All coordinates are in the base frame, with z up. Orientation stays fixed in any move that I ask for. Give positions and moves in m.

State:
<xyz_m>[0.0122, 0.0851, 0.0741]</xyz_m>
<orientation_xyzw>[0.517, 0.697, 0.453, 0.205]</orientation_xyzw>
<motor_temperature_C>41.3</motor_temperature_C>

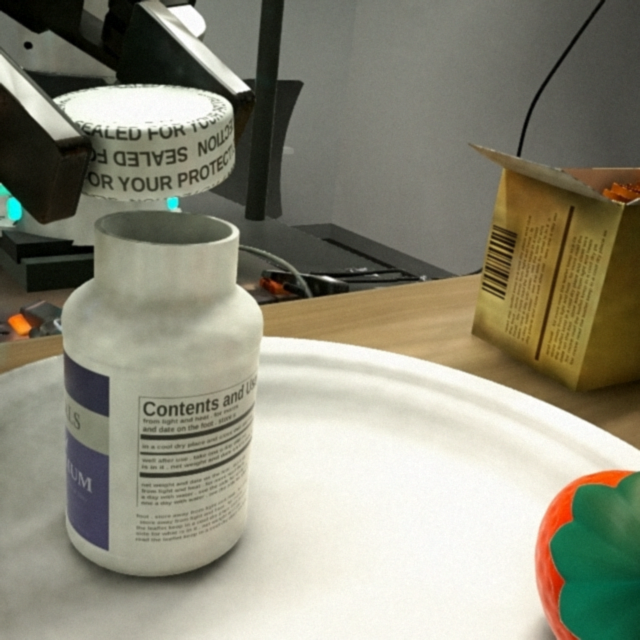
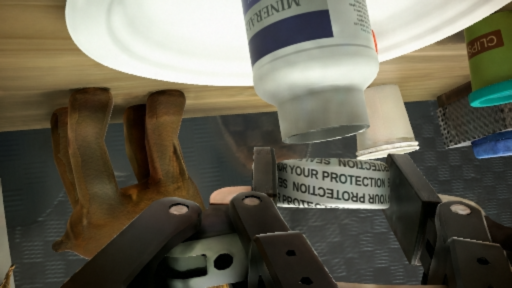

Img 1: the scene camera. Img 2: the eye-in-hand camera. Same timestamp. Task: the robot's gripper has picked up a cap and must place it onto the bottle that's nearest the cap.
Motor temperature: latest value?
41.3 C
